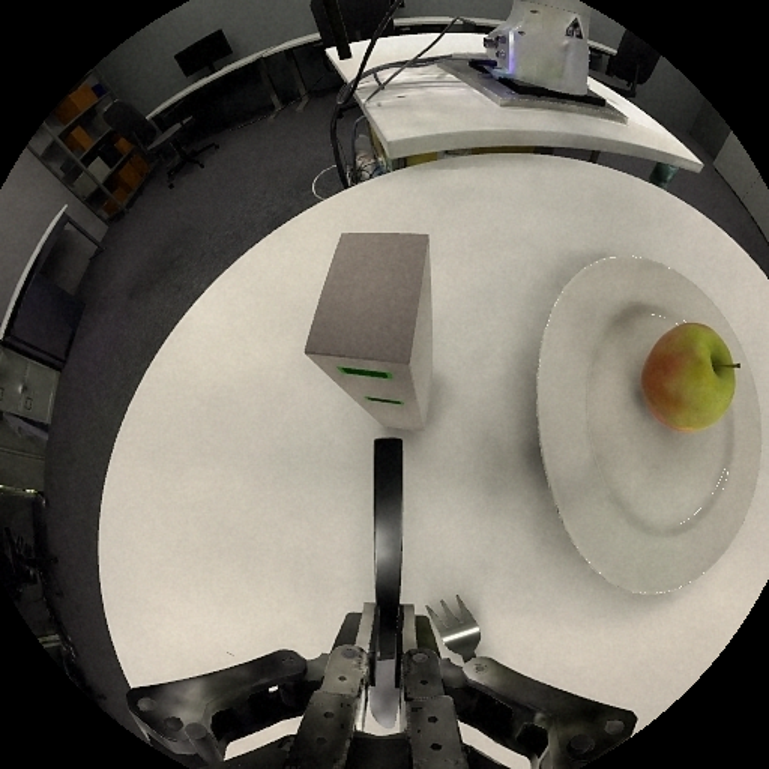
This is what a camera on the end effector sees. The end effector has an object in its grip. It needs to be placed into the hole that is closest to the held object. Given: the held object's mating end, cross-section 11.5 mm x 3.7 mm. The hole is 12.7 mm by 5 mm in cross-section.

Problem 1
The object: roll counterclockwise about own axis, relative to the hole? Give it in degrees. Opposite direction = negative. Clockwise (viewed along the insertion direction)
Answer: -21
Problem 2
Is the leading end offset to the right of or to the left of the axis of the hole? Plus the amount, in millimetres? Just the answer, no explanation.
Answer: 4.0 mm right
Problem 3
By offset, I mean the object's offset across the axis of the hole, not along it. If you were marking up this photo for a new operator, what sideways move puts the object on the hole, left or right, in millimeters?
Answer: Left, 4.0 mm
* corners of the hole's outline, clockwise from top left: (366, 397), (399, 401), (401, 404), (369, 400)
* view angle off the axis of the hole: 78 deg
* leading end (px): (388, 438)
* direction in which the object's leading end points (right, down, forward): [0.01, -1.00, 0.06]
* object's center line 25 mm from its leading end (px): (387, 500)
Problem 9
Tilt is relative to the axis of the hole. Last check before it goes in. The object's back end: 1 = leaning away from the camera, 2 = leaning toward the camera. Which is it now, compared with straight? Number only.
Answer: 1
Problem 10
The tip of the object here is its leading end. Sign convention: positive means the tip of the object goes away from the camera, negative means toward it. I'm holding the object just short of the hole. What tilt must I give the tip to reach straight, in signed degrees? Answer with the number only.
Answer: 11
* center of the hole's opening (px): (384, 400)
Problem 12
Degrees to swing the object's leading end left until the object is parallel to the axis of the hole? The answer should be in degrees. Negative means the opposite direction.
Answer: -10
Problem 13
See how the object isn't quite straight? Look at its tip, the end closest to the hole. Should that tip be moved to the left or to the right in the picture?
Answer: Right
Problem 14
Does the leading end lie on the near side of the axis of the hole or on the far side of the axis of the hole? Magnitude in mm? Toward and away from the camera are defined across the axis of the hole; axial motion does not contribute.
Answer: Unclear from this view: probably between 5.0 mm to the near side and 7.0 mm to the far side. I'd look again from closer, or from another side.
